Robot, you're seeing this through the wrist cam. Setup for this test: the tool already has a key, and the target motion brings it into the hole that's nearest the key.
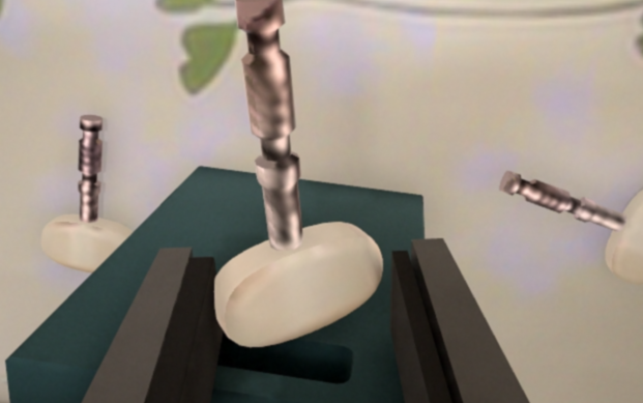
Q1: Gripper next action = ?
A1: Tilt the key's back end 10 degrees to the right and 7 degrees away from the viewer, pivoting on its leading end. Twist it 36 degrees clockwise, as seen from its back end. Move the key 6.1 mm to the left and 2.9 mm toward the viewer. Then slide it straight in.
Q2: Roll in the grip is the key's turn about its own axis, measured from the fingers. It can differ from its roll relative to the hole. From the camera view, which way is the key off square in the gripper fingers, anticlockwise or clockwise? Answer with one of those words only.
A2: anticlockwise
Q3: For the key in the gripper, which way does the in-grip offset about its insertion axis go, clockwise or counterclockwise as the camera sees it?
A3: counterclockwise
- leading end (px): (305, 322)
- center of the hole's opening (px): (258, 351)
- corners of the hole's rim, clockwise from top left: (177, 321), (355, 347), (349, 385), (155, 355)
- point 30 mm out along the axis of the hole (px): (272, 138)
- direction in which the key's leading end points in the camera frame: [0.08, 0.87, 0.48]
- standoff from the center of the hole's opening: 3.2 mm
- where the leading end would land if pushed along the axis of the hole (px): (303, 342)
